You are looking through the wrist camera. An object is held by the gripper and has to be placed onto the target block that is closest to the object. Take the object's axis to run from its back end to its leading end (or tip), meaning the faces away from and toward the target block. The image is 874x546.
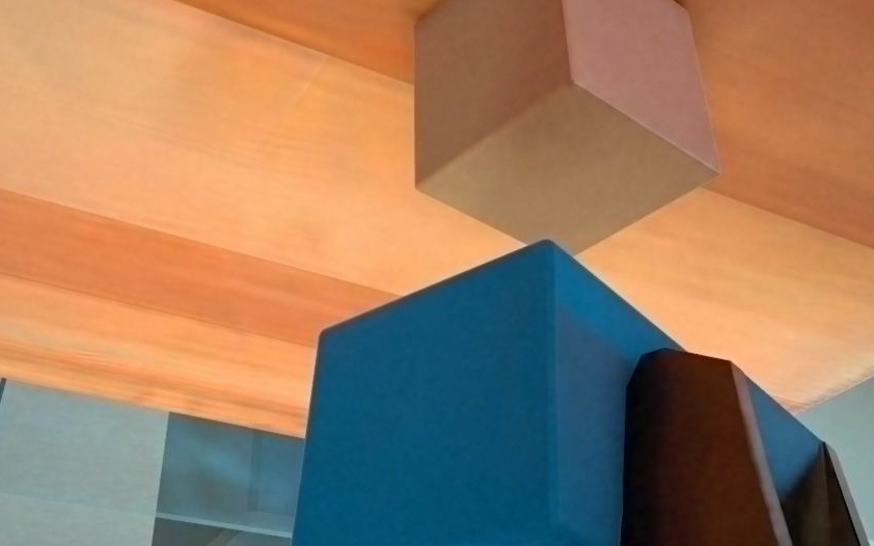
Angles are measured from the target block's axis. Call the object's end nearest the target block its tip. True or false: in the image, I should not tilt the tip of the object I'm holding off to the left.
False
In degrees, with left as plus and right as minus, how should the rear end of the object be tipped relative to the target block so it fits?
-3.4°
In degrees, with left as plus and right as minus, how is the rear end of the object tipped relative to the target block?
+3.4°
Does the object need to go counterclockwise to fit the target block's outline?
Yes
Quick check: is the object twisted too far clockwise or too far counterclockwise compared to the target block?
clockwise
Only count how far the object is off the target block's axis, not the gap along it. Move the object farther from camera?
Yes
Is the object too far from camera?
No
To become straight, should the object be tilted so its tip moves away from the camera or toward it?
It should be tilted so its tip moves toward the camera.
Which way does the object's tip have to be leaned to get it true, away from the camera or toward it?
Toward
